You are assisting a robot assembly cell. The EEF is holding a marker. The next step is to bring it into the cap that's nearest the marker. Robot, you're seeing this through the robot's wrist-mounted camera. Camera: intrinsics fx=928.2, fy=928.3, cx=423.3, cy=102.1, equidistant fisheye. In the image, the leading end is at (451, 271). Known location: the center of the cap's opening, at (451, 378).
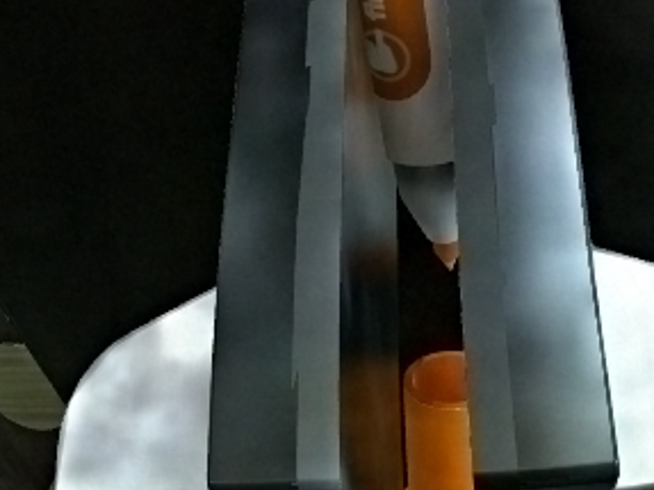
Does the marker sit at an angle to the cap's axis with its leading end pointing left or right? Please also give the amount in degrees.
5° right

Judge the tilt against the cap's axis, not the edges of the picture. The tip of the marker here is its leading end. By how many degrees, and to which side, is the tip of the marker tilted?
5° to the right

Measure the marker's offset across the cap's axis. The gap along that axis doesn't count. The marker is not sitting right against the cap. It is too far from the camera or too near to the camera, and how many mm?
Too near to the camera, by 4.3 mm.

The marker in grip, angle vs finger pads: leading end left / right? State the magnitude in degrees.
0°

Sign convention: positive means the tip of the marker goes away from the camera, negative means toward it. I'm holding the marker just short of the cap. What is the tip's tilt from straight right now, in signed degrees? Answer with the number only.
11

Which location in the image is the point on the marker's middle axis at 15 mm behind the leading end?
(431, 139)

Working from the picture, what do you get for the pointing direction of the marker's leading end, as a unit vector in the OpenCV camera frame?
[0.13, 0.84, 0.52]

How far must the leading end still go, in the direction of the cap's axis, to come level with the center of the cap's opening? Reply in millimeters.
16.0 mm

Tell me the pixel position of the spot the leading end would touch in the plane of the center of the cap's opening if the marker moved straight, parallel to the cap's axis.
(452, 403)

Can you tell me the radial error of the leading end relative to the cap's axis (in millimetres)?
4.3
